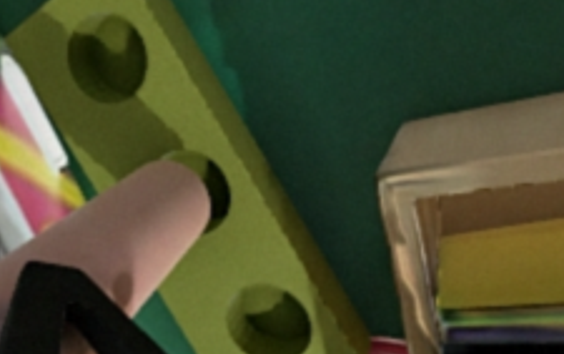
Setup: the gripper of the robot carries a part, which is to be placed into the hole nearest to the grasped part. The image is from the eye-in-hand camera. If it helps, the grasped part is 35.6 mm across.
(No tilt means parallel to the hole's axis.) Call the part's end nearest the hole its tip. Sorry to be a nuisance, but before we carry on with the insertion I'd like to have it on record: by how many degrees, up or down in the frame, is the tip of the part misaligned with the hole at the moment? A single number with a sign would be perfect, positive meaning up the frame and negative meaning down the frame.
-2°
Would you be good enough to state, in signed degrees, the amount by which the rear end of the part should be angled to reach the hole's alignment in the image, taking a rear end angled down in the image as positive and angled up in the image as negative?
+2°
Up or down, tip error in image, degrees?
Down 2°
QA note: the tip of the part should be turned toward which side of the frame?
Right
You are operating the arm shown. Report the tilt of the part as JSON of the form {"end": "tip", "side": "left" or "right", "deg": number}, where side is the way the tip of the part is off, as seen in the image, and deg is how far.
{"end": "tip", "side": "left", "deg": 5}
